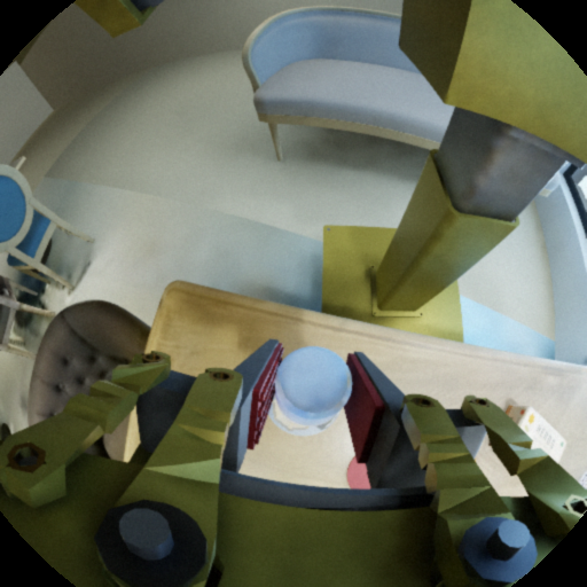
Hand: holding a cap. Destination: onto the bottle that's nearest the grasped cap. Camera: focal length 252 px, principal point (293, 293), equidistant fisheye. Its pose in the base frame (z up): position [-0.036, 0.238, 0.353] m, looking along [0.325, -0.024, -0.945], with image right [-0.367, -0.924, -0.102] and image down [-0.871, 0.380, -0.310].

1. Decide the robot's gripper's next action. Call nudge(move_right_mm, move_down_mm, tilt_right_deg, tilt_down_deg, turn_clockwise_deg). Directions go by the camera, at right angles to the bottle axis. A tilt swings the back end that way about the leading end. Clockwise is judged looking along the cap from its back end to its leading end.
nudge(-8.4, 9.6, -7, 19, 0)
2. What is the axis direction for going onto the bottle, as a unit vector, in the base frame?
[0.00, 0.00, -1.00]
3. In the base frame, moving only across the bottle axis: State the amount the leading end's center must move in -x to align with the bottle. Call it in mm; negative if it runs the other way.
+5.8
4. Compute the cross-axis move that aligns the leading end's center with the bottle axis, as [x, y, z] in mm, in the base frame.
[-5.8, 11.4, 0.0]
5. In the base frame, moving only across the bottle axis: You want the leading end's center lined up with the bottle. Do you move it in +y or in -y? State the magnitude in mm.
+y, 11.4 mm
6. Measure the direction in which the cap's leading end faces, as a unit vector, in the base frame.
[-0.25, 0.23, -0.94]
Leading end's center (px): (309, 393)
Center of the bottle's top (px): (295, 408)
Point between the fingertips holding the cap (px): (313, 370)
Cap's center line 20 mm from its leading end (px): (314, 381)
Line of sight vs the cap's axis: 14.8°
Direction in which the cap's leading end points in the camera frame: [-0.03, 0.60, 0.80]
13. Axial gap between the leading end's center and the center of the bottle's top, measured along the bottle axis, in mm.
Unclear when looking along the axis: roughly 9 to 24 mm. A look from the side would settle it.
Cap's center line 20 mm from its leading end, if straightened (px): (307, 397)
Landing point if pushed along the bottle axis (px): (311, 391)
